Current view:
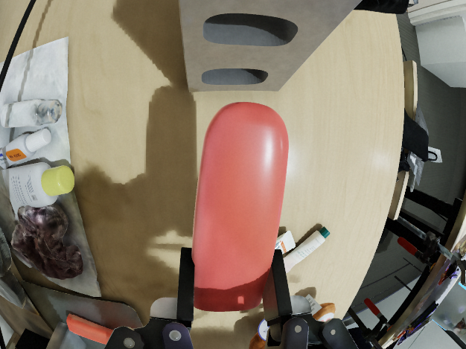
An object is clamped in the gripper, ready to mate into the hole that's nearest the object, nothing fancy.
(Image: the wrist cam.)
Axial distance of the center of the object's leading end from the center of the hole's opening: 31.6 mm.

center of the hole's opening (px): (251, 31)
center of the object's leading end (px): (250, 102)
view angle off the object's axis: 87°
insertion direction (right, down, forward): [-0.08, -1.00, 0.04]
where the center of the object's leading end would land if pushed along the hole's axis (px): (242, 39)
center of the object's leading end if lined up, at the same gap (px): (261, 96)
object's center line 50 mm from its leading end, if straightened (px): (262, 231)
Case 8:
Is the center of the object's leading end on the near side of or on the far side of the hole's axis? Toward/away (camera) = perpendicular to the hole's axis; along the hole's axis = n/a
far side
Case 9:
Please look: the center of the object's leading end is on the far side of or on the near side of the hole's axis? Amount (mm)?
far side, 5 mm
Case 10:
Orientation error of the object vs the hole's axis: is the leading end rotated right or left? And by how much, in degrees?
right, 13°
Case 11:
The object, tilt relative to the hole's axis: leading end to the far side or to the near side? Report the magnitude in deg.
near side, 17°
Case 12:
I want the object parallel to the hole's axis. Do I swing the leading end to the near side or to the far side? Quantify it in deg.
far side, 17°
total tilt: 21°
